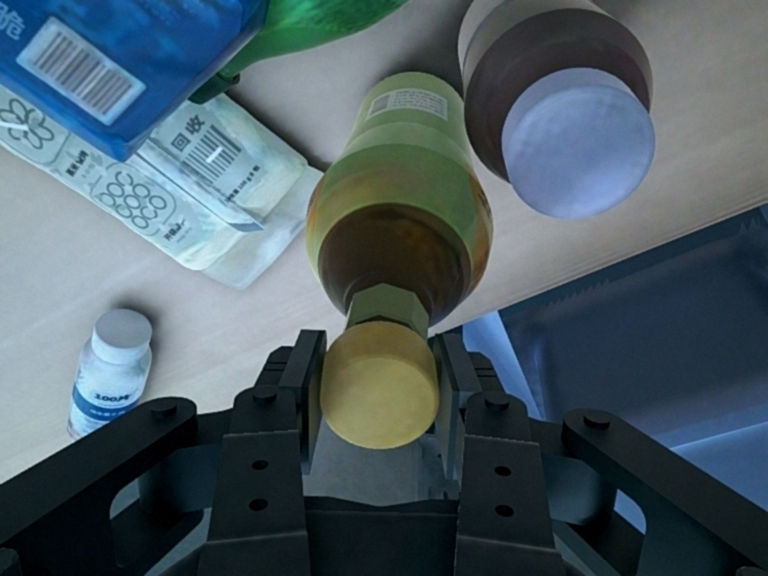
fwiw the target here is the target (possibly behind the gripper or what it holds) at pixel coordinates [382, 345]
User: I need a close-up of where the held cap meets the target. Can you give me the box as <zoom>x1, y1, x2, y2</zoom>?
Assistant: <zoom>270, 250, 480, 460</zoom>
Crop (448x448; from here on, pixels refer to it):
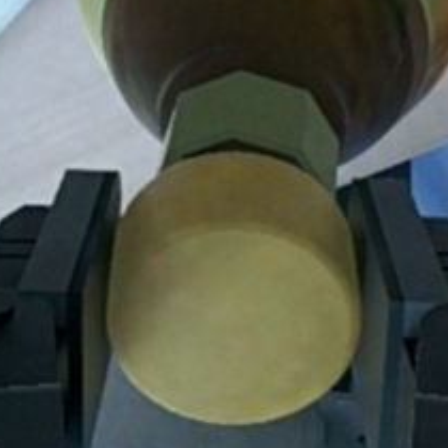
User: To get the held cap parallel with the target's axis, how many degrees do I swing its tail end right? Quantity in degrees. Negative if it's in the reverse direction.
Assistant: -4.8
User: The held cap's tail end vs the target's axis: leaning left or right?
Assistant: right
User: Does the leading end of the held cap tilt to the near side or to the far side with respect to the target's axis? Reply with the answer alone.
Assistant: far side
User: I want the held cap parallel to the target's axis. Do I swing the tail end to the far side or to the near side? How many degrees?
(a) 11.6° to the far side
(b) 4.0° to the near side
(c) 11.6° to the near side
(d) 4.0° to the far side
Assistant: a
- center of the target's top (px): (240, 202)
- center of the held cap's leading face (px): (233, 252)
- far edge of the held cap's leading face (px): (220, 348)
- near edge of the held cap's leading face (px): (246, 148)
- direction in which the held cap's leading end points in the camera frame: [-0.01, -0.43, 0.90]
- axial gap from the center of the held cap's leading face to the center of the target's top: 0.0100 m
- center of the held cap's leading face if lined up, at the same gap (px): (232, 254)
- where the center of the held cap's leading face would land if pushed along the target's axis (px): (240, 200)
